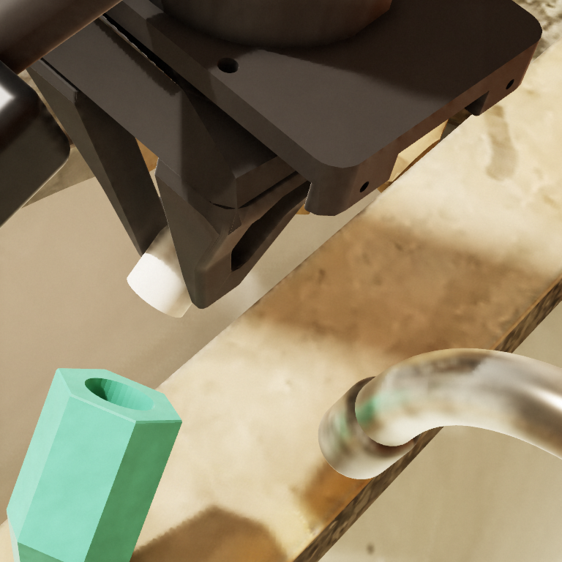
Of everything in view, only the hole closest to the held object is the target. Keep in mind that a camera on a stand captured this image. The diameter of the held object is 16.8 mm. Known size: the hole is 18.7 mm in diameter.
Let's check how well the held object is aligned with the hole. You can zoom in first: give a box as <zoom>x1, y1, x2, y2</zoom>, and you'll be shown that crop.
<zoom>20, 260, 250, 490</zoom>
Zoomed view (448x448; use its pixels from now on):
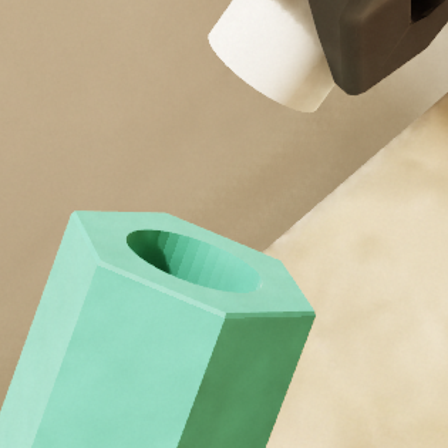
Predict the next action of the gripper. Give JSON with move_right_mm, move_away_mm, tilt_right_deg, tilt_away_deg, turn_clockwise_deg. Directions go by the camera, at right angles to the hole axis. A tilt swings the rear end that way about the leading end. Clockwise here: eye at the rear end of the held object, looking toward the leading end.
{"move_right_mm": 0.1, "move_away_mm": 0.2, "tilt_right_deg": -15, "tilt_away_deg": 4, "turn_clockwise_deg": 0}
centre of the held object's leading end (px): (263, 71)
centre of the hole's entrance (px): (194, 260)
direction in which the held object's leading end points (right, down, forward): [-0.58, 0.78, 0.22]
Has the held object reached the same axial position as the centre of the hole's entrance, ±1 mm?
no
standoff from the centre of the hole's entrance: 27 mm
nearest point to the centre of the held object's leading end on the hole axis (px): (264, 71)
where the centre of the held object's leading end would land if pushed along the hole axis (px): (193, 260)
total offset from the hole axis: 0 mm
